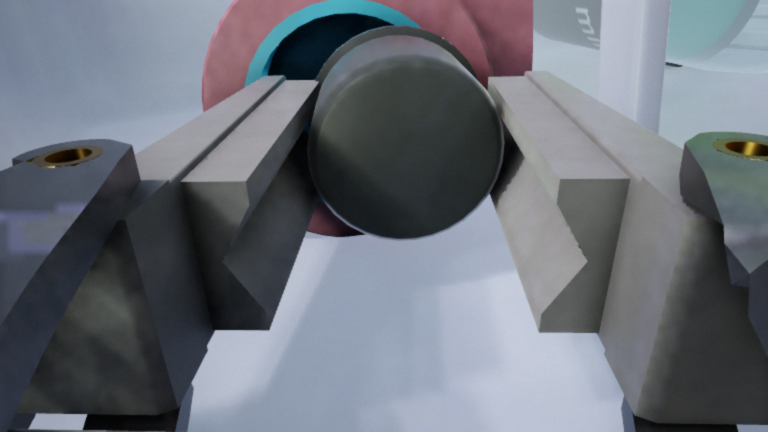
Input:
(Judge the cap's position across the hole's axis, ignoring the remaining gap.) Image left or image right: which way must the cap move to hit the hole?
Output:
Image left
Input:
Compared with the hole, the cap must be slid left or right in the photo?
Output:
Left
